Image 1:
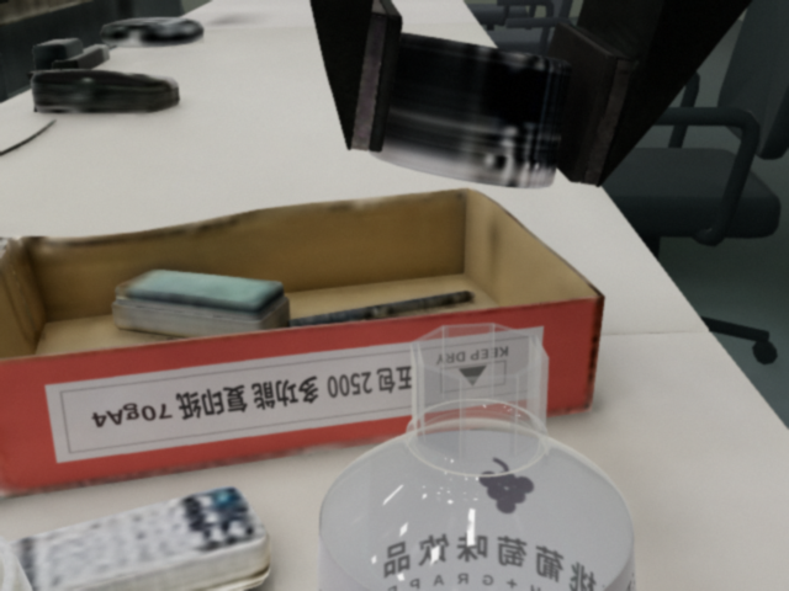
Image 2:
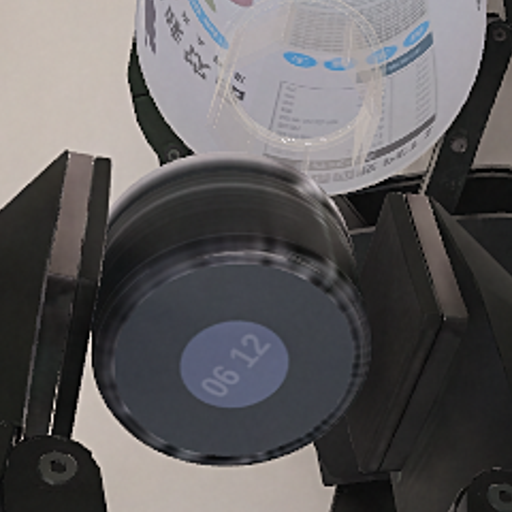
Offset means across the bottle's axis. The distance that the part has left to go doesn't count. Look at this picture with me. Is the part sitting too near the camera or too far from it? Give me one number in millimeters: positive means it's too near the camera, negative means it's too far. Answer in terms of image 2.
-3.8 mm

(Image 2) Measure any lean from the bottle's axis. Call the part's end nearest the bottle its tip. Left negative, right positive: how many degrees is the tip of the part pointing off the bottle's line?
-11.8°

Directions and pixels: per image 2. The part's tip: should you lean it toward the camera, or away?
toward

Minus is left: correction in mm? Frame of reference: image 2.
4.6 mm

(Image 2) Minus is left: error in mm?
-4.6 mm

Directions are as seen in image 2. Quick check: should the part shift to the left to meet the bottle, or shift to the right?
It should shift to the right.
